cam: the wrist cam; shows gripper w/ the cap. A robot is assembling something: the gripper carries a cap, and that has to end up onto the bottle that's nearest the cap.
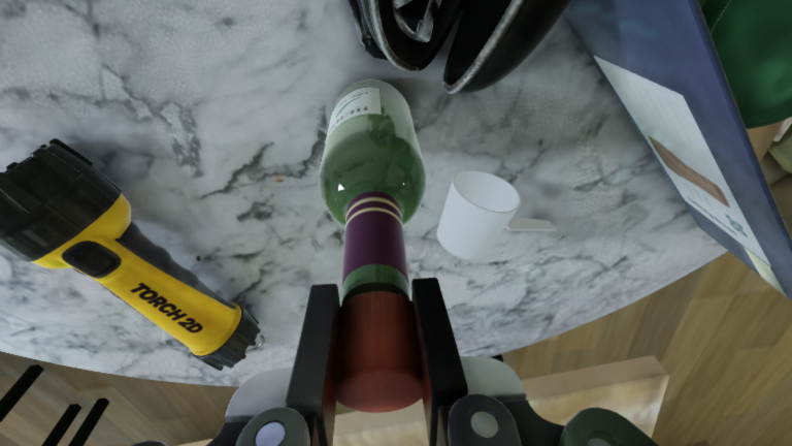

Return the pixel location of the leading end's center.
[377, 317]
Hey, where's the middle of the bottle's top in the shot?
[376, 307]
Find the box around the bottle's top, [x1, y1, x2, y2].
[341, 282, 410, 329]
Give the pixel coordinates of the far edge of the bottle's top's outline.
[376, 329]
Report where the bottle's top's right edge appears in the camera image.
[410, 305]
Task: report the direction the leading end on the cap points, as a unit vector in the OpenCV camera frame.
[-0.07, -0.63, 0.77]
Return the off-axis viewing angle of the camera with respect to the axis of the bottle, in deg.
48
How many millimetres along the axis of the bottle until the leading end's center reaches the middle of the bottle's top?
4.3 mm
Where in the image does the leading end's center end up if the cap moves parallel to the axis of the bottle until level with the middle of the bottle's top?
[377, 306]
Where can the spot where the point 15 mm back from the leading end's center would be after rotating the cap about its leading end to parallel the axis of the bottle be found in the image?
[379, 364]
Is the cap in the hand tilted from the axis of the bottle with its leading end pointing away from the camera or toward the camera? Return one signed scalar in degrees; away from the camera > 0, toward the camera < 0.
-4
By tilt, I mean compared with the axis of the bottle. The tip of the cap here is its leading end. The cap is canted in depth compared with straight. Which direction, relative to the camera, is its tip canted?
Toward the camera
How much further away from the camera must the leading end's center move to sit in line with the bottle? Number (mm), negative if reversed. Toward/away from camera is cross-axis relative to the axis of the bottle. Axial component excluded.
0.2
